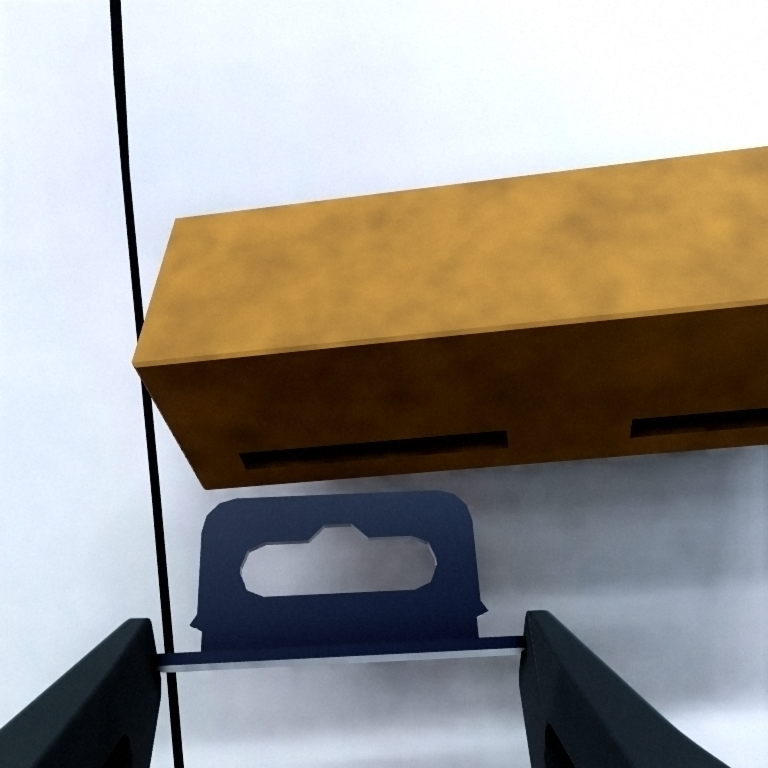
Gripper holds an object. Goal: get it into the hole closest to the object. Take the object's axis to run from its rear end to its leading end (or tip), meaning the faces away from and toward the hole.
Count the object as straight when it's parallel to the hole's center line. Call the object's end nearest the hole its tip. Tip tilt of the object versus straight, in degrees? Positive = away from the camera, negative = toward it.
-16°

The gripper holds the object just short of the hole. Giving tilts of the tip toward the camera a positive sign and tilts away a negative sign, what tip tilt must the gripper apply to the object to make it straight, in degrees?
-16°

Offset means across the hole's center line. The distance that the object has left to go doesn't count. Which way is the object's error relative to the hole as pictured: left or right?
Left

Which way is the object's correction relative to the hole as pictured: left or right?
Right

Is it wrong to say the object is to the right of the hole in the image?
Yes

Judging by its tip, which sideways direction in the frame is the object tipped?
Left

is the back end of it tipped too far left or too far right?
right
